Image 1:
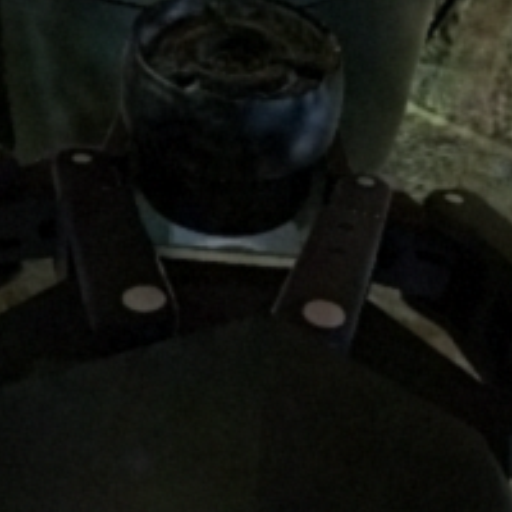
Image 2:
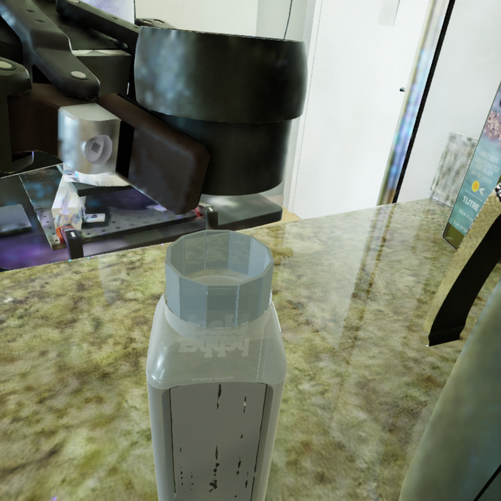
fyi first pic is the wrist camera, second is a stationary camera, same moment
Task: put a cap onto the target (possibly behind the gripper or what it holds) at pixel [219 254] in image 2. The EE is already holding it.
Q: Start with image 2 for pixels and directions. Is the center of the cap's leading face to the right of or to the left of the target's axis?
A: left
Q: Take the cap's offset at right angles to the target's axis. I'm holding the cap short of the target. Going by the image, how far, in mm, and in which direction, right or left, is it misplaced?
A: 1.6 mm, left
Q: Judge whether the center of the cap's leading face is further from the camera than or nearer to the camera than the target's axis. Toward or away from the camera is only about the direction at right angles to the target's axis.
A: further
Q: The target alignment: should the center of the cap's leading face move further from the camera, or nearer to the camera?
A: nearer
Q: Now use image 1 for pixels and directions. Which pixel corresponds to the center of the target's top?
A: (235, 237)
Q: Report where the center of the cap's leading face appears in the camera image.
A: (225, 176)
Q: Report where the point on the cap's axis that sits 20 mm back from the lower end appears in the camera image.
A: (231, 117)
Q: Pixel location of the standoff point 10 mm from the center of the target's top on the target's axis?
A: (238, 215)
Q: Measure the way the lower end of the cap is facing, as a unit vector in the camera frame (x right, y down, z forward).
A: [-0.13, 0.71, 0.69]
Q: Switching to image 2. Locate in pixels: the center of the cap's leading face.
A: (218, 171)
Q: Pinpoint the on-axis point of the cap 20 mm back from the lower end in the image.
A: (220, 112)
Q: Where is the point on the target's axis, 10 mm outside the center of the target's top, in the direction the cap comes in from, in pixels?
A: (220, 231)
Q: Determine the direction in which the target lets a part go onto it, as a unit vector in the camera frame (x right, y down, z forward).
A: [-0.07, 0.86, 0.51]
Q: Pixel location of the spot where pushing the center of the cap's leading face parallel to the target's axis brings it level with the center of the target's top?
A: (216, 244)
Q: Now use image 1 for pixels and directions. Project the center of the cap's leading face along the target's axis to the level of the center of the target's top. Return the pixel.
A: (216, 249)
